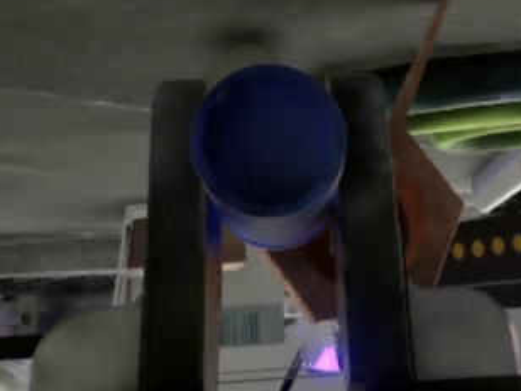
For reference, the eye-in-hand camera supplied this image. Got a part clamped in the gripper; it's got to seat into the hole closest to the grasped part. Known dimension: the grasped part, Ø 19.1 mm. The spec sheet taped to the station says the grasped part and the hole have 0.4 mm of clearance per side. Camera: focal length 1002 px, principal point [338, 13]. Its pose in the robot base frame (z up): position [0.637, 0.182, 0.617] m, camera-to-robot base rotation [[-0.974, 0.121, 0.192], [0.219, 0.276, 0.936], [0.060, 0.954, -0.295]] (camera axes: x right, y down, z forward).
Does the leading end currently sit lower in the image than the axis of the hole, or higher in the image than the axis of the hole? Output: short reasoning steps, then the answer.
Leading end at [276, 183], hole at [359, 217]
Gap along the axis ≈ 2.9 mm
Pushed straight in, it lands at [276, 185]
Its miss has a component of 31.3 px up in the image
Scale that way ≈ 6.85 px/mm
Offset = 31.3 / 6.85 = 4.6 mm
Answer: higher
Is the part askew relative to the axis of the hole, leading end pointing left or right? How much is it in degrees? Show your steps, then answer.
Leading end at [276, 183]
30 mm back along its center line: [271, 145]
If it were straight, that would be at [276, 147]
The difference has a component of 4.7 px left
At about 8.59 px/mm, that's 4.7 / 8.59 = 0.5 mm
Its back end leans asin(0.5 / 30) = 1° that way, so its leading end points right
Answer: 1° right
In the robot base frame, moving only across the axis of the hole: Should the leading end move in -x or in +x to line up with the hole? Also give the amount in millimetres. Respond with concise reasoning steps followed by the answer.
Move right ≈ 12.3 mm, along [-0.96, 0.28, 0.06]
Move down in the image ≈ 4.6 mm, along [0.06, -0.02, 1.00]
x: 12.3 × -0.96 + 4.6 × 0.06 = -11.5 mm
Answer: 11.5 mm -x
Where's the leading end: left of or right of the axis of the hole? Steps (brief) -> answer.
Leading end at [276, 183], hole at [359, 217]
Gap along the axis ≈ 2.9 mm
Pushed straight in, it lands at [276, 185]
Its miss has a component of 83.4 px left
Scale that way ≈ 6.77 px/mm
Offset = 83.4 / 6.77 = 12.3 mm
Answer: left
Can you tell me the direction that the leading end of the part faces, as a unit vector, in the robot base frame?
[0.26, 0.97, 0.01]
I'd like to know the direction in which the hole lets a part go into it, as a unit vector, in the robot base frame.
[0.28, 0.96, 0.00]
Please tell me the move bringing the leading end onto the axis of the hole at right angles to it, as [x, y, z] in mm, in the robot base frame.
[-11.5, 3.3, 5.3]
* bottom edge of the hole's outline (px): [359, 288]
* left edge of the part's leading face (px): [210, 182]
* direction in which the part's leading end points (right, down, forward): [-0.04, 0.31, 0.95]
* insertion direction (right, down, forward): [-0.06, 0.30, 0.95]
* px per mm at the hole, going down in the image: 6.9
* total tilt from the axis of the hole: 1°
